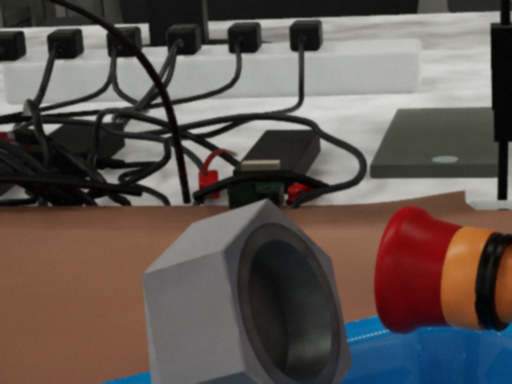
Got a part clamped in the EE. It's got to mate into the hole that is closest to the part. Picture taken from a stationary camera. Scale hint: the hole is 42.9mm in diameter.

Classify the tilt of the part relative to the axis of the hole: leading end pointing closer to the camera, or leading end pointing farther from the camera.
closer
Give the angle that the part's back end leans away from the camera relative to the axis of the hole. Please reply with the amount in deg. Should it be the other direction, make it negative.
+5
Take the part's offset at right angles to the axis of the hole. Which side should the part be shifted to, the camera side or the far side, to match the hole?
The camera side, 22 mm.
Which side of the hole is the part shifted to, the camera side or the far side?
The far side, 22 mm.
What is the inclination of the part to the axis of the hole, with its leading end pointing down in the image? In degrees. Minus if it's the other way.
-22
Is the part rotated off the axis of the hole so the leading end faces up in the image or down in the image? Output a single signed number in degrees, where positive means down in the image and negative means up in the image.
-22
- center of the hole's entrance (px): (291, 310)
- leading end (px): (393, 268)
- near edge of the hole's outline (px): (252, 321)
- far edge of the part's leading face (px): (415, 260)
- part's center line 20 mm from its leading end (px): (457, 276)
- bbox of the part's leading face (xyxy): [369, 207, 415, 328]
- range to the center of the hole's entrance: 42.3 cm
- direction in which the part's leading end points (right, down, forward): [-0.89, -0.10, 0.45]
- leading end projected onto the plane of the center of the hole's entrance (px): (323, 287)
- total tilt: 22°
